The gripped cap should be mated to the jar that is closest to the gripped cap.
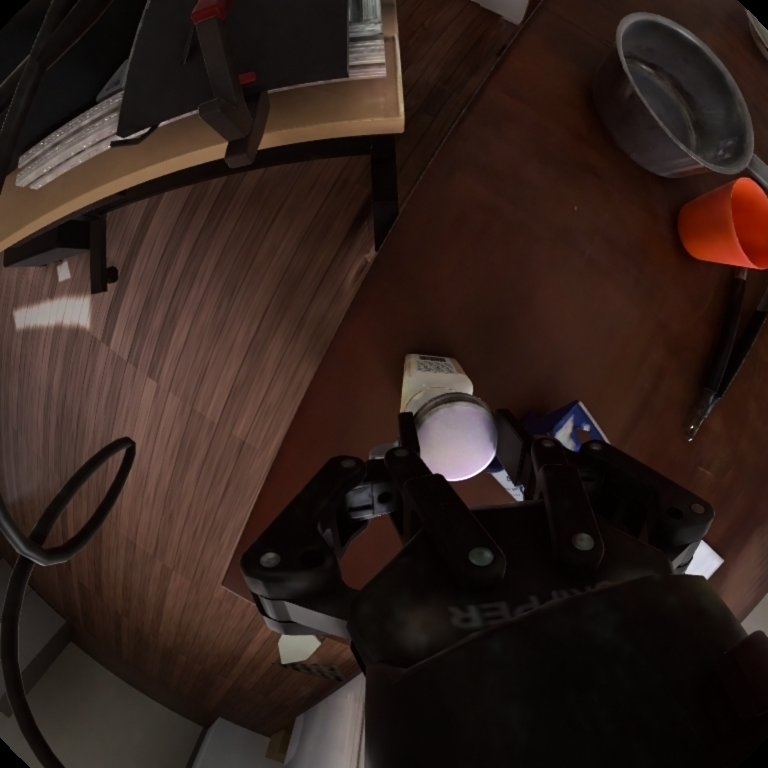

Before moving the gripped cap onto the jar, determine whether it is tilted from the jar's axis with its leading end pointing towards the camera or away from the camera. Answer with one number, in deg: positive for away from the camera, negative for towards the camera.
-6
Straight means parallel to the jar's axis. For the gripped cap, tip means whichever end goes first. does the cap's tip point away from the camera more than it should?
no
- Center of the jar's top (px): [438, 426]
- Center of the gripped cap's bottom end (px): [452, 433]
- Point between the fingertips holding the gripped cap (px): [453, 425]
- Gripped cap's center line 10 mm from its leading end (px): [456, 443]
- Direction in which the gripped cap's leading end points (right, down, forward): [-0.01, -0.33, 0.94]
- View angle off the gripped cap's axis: 29 degrees
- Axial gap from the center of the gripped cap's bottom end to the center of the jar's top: 16.6 mm
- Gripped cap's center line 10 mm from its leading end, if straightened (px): [455, 442]
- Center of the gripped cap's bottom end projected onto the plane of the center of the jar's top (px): [449, 422]
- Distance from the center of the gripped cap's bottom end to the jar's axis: 6.0 mm
